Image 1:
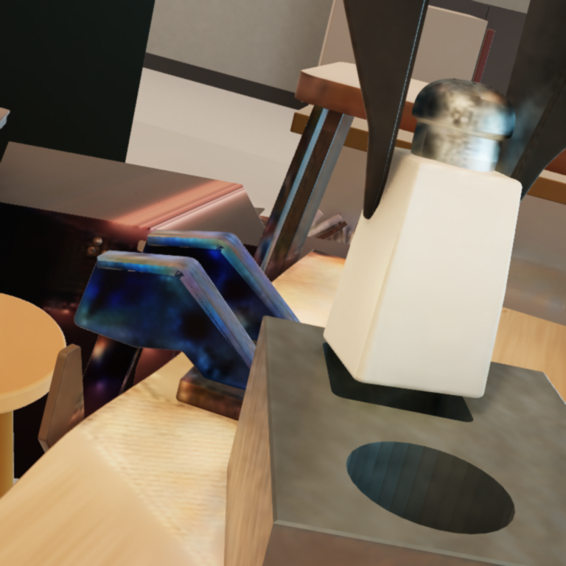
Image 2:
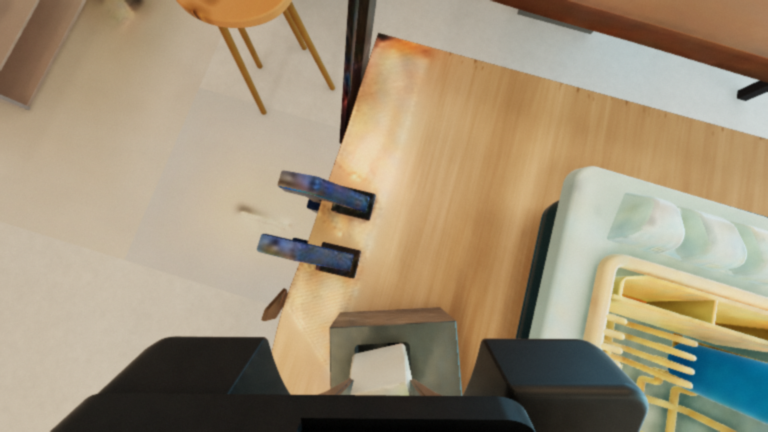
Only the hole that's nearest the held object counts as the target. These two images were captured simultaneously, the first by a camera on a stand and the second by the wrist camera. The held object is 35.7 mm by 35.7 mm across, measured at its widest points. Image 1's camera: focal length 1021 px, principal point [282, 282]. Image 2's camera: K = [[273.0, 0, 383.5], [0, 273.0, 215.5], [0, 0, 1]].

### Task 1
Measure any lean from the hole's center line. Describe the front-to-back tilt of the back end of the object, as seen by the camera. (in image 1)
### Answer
Leaning away from the camera
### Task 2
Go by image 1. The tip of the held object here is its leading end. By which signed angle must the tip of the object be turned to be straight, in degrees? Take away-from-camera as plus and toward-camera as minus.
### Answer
+4°
